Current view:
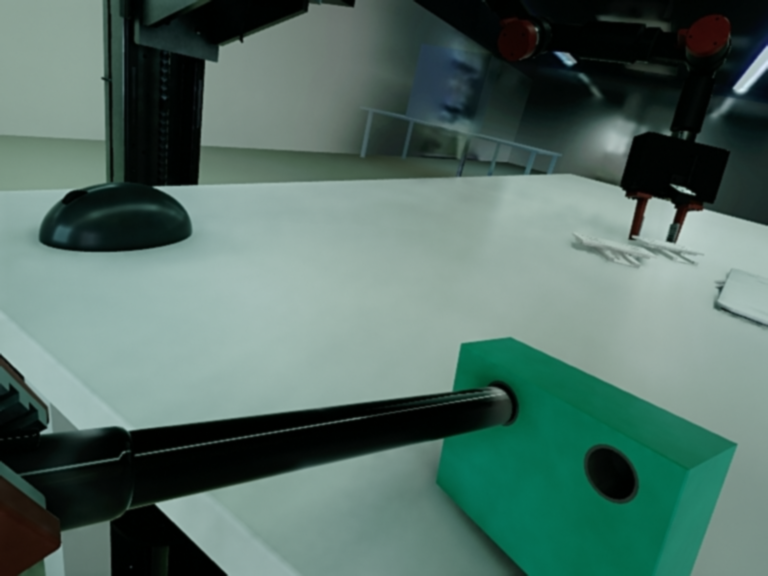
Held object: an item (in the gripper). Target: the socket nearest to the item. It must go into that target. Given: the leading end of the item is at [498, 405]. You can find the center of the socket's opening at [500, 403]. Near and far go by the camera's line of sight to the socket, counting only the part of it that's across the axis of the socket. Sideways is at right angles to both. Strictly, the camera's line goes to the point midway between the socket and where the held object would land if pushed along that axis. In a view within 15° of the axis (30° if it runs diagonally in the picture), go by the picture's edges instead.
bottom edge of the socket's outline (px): [506, 422]
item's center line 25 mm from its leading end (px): [441, 415]
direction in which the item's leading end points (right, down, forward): [0.74, 0.08, 0.66]
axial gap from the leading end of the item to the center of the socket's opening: 6.4 mm
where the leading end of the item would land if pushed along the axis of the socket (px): [513, 401]
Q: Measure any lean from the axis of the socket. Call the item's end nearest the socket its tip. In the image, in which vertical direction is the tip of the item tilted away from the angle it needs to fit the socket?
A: Down
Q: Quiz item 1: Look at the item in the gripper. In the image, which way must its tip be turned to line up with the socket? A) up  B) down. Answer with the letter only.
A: A
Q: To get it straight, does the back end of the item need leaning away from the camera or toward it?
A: Away from the camera
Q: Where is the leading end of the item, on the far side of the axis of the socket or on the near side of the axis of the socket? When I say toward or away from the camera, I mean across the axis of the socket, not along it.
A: near side
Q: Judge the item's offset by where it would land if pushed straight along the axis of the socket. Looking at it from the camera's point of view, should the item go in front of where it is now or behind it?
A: behind
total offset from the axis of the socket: 5.1 mm
